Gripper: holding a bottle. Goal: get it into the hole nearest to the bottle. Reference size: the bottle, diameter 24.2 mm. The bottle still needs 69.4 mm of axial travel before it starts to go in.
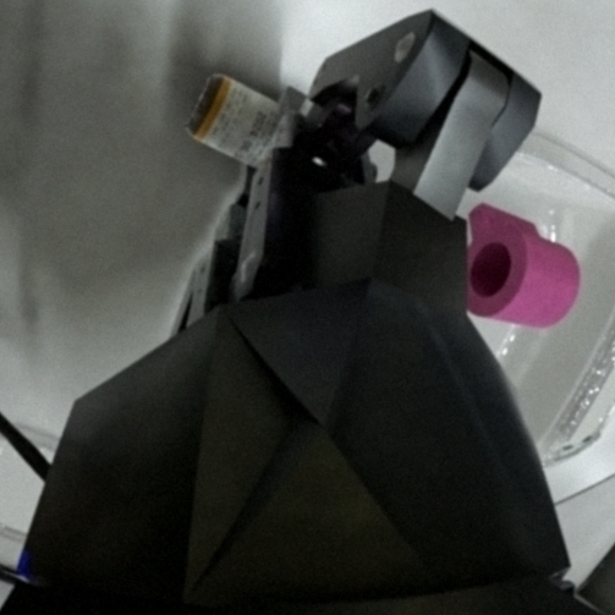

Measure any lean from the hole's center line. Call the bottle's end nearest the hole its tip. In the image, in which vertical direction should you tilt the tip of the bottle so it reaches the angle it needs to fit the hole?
Up
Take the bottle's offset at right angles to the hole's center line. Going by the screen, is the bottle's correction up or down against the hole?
The correction is down on the screen.
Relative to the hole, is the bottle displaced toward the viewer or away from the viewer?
Away from the viewer
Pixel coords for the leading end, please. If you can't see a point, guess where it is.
[363, 183]
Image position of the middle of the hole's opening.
[489, 269]
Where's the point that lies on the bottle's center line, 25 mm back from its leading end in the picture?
[308, 156]
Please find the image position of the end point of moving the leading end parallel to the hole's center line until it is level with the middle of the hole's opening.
[490, 230]
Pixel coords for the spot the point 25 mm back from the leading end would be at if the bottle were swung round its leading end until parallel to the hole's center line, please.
[305, 161]
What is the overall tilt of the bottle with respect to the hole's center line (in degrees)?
5
